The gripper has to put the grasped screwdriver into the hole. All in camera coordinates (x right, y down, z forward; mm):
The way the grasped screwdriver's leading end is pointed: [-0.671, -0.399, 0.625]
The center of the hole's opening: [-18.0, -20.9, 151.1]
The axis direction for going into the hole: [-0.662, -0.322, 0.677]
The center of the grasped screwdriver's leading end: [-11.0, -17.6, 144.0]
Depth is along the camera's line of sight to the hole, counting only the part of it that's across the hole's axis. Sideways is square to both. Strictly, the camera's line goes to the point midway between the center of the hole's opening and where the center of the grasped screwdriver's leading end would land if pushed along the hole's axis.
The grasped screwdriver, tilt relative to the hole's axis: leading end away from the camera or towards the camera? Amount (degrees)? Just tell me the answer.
3° towards
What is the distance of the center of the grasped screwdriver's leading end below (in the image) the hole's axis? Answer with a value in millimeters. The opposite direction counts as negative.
0
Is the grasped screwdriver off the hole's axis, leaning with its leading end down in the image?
No
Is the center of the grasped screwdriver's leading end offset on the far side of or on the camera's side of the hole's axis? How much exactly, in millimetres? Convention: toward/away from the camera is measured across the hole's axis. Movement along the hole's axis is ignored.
0 mm
